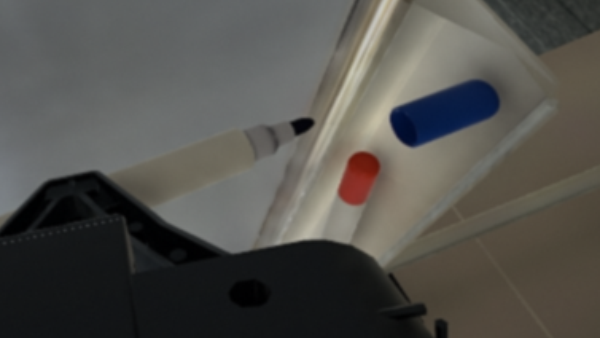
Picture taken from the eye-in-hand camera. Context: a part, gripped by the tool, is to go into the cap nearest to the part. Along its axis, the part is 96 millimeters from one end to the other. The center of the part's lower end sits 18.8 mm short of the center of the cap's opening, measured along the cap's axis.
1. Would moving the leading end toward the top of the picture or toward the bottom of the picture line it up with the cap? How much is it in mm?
Down, 10 mm

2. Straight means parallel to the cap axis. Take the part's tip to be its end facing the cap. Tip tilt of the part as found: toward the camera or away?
As found, the tip is tilted 6° away from the camera.

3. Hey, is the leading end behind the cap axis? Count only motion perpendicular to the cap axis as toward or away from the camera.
Yes

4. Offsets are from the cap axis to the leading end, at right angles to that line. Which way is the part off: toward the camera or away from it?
Away from the camera, 2 mm.

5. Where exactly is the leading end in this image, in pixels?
[313, 121]

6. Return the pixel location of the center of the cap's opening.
[403, 127]

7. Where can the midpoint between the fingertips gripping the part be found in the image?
[76, 214]

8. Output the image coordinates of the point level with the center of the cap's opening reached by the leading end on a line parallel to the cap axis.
[380, 94]
